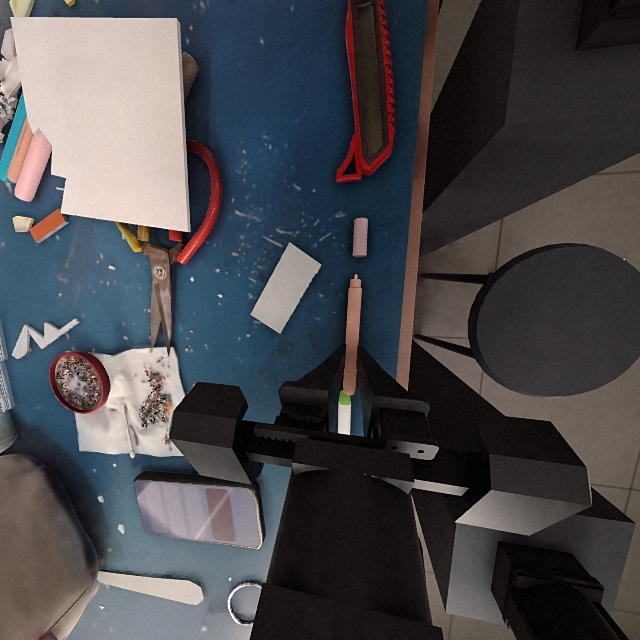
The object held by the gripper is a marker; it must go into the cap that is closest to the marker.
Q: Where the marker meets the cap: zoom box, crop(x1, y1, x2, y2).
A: crop(320, 240, 420, 340)
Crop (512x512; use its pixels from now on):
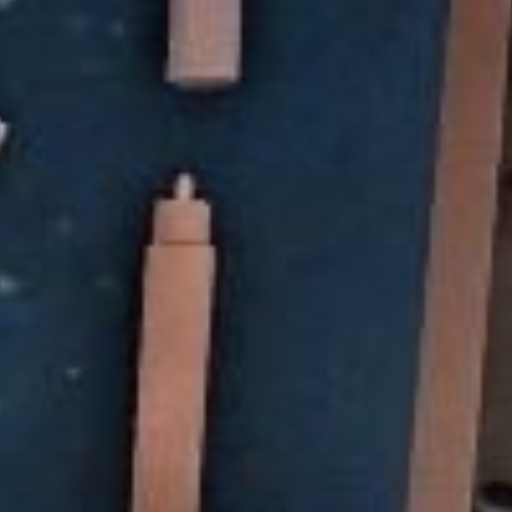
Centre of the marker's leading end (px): [184, 175]
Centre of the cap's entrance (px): [202, 82]
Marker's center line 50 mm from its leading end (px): [166, 470]
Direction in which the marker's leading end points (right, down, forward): [0.05, -1.00, -0.04]
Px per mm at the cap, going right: 6.2
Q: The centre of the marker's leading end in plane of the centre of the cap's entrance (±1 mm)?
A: No
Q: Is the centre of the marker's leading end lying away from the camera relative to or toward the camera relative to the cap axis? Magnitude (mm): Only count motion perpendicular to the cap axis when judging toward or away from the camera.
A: Unclear from this view: somewhere between 13 mm toward and 9 mm away. A closer look or another angle would help.
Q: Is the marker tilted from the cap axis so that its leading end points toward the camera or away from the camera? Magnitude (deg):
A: Away, 7°
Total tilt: 7°
